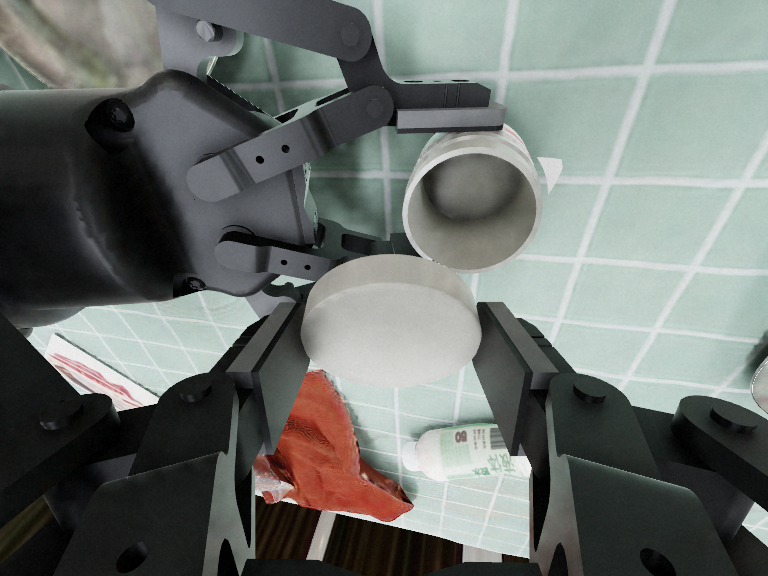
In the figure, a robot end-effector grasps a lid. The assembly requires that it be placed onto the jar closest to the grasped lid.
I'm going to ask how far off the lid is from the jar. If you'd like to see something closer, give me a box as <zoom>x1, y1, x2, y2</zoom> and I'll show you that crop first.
<zoom>160, 60, 580, 480</zoom>
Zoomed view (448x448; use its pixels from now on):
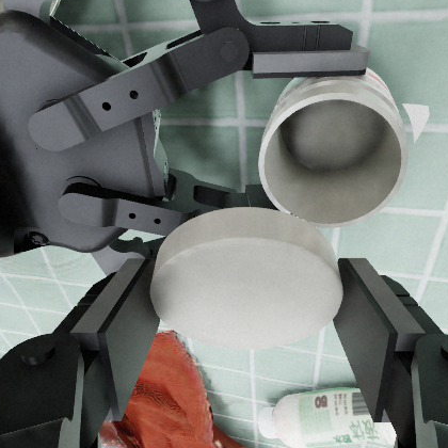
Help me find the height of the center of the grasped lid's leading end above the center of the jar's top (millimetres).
30.5 mm
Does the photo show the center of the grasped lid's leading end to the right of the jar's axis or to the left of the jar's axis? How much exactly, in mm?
left, 18.8 mm
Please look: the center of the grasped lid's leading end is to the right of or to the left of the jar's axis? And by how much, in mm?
left, 18.8 mm
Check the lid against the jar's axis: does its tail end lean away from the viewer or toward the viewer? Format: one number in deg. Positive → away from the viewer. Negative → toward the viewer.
9
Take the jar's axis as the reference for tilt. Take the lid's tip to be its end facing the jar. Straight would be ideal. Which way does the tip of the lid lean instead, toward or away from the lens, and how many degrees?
Toward the lens, 9°
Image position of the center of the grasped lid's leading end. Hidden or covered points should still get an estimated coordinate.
(246, 273)
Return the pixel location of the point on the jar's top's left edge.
(258, 156)
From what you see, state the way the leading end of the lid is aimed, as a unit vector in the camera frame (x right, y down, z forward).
[0.01, -0.73, 0.69]
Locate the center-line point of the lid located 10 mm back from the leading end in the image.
(246, 301)
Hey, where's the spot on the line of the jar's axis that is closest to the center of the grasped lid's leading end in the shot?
(327, 219)
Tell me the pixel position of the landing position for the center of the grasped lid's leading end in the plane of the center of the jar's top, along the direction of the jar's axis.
(262, 219)
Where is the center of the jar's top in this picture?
(329, 168)
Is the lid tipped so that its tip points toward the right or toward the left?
Its tip points toward the left.
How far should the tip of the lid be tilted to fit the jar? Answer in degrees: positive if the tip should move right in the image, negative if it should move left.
+12°
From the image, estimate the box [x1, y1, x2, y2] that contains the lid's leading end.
[156, 206, 336, 320]
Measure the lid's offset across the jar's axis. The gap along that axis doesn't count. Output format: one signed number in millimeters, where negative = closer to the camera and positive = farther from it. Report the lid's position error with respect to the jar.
23.8
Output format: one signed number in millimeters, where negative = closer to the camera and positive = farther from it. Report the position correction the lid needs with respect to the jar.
-23.8
